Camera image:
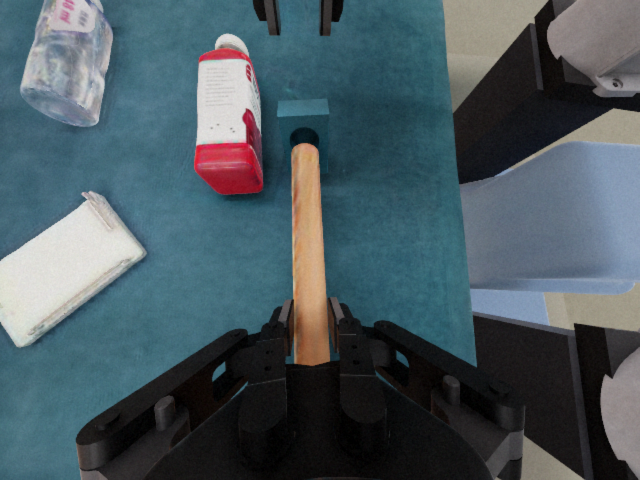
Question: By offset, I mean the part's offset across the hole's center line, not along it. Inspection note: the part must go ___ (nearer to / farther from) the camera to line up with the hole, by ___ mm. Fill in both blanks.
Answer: Nearer to, 2 mm

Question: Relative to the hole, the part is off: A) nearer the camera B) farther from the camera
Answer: B

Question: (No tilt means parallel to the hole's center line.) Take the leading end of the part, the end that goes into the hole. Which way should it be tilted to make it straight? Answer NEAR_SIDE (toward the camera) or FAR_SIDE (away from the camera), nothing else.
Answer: FAR_SIDE

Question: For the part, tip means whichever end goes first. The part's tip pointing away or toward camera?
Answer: toward

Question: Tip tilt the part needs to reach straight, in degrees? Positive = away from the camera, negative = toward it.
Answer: +12°
